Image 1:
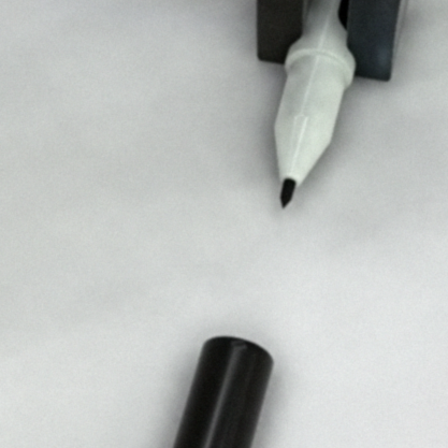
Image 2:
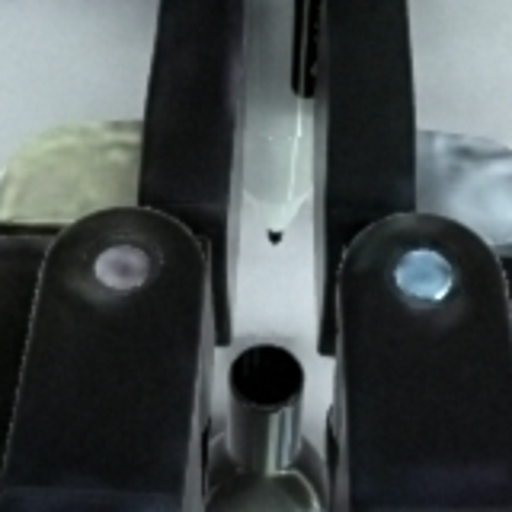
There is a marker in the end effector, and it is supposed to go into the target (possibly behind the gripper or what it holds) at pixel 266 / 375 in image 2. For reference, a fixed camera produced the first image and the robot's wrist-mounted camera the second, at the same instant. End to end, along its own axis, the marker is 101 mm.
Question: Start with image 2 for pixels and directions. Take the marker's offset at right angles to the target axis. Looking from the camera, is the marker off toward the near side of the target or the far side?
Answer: Far side
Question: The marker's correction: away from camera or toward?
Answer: Toward the camera.
